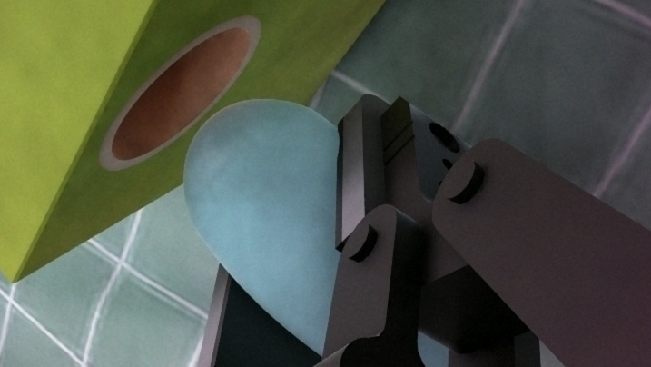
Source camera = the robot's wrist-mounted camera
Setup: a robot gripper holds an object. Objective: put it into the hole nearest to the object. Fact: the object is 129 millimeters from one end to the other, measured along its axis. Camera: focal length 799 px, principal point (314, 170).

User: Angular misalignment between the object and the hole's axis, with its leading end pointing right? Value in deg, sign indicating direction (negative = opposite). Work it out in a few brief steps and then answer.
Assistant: Leading end at (208, 122)
50 mm back along its center line: (407, 327)
If it were straight, that would be at (405, 330)
The difference has a component of 3.0 px right
At about 5.87 px/mm, that's 3.0 / 5.87 = 0.5 mm
Its rear end leans asin(0.5 / 50) = 1° that way, so its leading end points left
Final answer: -1
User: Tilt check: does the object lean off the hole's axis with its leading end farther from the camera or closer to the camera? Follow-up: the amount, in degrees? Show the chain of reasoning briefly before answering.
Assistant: If it were straight, the object would be seen about 75° from end-on
It's seen about 76° from end-on
Its rear end leans 76 - 75 = 1° farther from the camera, so its leading end points closer to the camera
Final answer: closer, 1°
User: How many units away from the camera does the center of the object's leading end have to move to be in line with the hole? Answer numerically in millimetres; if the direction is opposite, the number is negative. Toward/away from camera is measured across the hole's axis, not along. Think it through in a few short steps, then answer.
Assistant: Leading end at (208, 122), hole at (183, 95)
Gap along the axis ≈ 5.8 mm
Pushed straight in, it lands at (186, 99)
Its miss has a component of 4.5 px farther from the camera
Scale that way ≈ 1.72 px/mm
Offset = 4.5 / 1.72 = 2.6 mm
Final answer: -2.6
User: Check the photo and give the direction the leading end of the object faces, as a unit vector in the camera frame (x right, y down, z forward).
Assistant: [-0.69, -0.71, 0.11]
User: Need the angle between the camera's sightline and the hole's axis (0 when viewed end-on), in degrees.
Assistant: 72°
